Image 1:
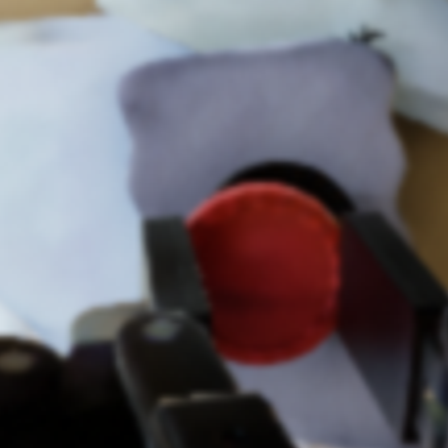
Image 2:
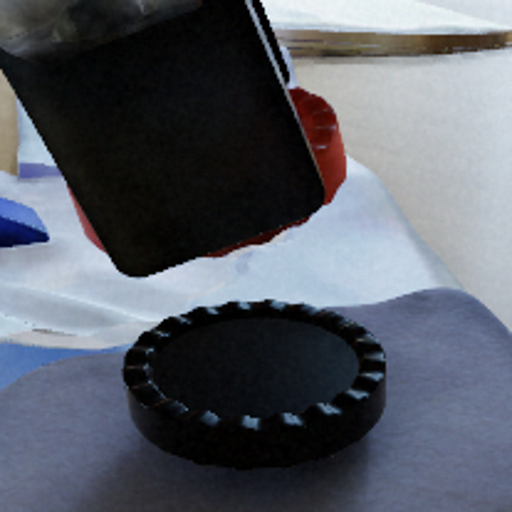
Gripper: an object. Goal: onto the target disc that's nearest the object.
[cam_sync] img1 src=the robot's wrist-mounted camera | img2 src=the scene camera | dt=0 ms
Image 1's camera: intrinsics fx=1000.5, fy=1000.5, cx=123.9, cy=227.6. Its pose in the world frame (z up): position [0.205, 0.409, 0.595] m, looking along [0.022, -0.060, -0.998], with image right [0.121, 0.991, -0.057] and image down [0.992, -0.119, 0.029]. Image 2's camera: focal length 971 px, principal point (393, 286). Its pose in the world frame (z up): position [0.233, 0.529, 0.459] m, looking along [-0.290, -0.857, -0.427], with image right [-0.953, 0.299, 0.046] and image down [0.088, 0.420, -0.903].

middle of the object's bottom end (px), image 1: (259, 269)
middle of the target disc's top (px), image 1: (281, 242)
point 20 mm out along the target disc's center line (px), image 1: (292, 247)
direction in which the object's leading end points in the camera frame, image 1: [-0.06, -0.24, 0.97]
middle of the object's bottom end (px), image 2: (216, 189)
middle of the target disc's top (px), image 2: (256, 354)
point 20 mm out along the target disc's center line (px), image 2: (253, 197)
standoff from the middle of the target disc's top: 19 mm
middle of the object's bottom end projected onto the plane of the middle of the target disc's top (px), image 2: (221, 334)
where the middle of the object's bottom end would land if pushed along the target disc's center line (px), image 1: (252, 262)
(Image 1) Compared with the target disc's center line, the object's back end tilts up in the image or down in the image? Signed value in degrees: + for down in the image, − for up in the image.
12.0
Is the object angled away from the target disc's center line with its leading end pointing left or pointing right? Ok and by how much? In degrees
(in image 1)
left, 6.8 degrees
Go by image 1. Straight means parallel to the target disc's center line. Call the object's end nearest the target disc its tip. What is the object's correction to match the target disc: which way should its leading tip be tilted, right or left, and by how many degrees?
Right, 6.8 degrees
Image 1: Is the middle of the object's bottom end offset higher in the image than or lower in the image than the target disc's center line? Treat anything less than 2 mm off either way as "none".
lower
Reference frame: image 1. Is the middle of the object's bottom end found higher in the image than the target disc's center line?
no
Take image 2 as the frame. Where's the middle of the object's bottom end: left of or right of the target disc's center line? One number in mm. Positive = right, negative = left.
-4
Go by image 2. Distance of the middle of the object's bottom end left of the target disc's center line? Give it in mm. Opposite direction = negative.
4
